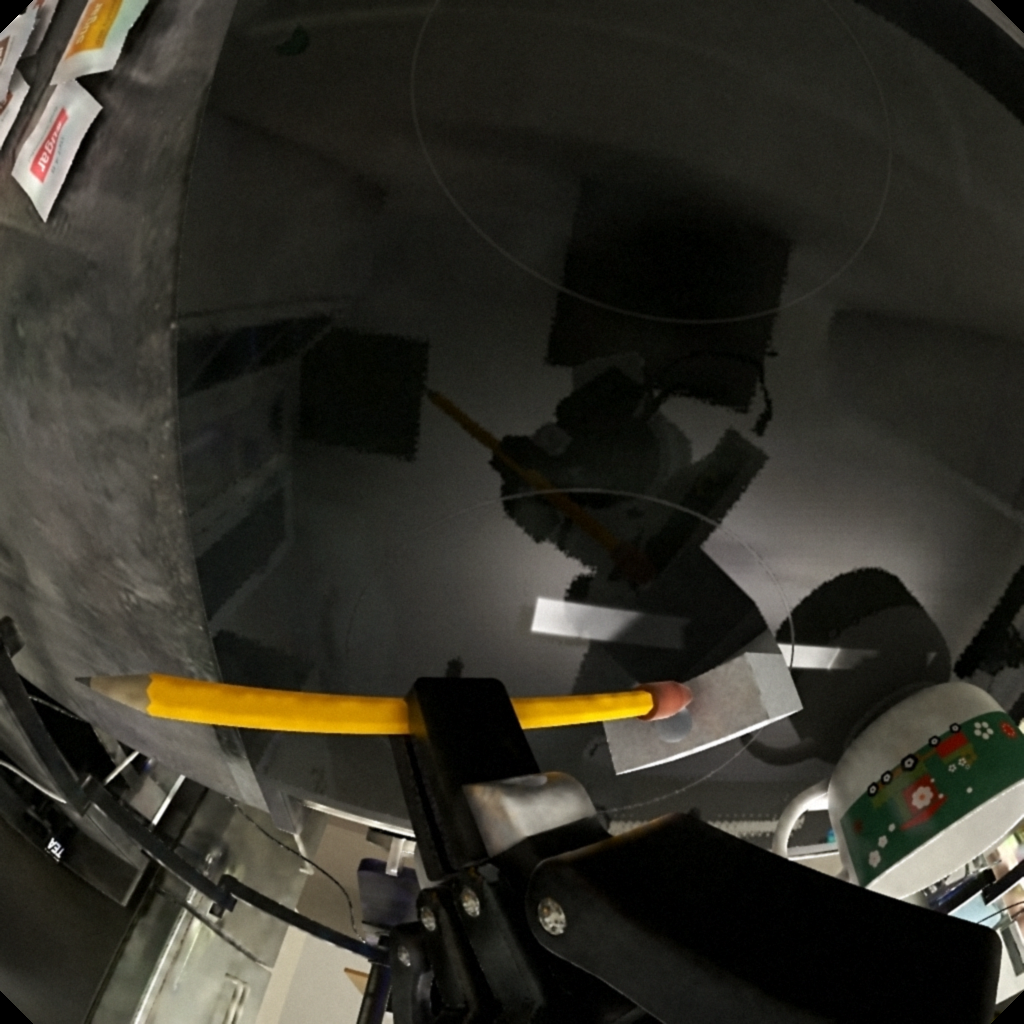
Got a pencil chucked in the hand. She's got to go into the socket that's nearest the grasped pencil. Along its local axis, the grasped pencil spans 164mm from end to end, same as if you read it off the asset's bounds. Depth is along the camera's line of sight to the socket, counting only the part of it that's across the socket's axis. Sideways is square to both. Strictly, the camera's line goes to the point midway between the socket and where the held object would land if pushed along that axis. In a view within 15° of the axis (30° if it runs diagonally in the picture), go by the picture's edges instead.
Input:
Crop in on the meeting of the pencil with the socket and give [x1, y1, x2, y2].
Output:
[570, 590, 770, 790]
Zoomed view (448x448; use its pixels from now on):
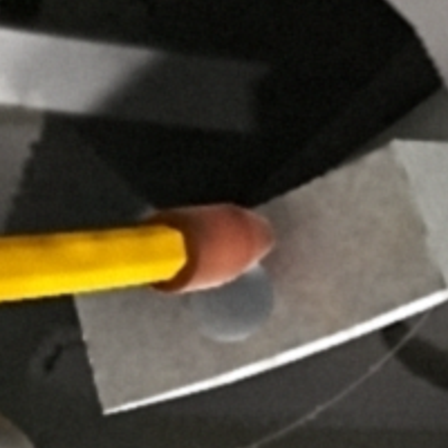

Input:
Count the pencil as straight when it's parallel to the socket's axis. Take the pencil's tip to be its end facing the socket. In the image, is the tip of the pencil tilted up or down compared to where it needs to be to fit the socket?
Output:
up

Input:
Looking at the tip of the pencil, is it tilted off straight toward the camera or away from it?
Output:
Toward

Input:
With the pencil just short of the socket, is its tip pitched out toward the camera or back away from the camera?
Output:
Out toward the camera

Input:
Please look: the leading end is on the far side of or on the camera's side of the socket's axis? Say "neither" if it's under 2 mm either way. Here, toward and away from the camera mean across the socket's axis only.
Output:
camera's side

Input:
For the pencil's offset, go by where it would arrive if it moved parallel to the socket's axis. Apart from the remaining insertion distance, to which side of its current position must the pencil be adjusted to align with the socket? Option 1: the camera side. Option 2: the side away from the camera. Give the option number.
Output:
2

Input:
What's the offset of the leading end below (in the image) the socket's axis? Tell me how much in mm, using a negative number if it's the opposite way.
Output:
-8.9

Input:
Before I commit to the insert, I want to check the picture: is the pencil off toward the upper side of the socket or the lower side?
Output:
It's off toward the upper side in the picture.
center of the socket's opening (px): (231, 300)
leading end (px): (254, 239)
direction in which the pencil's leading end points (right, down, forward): [0.80, 0.21, 0.57]
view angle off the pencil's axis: 33 degrees
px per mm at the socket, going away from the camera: 5.6
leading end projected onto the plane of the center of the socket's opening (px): (259, 239)
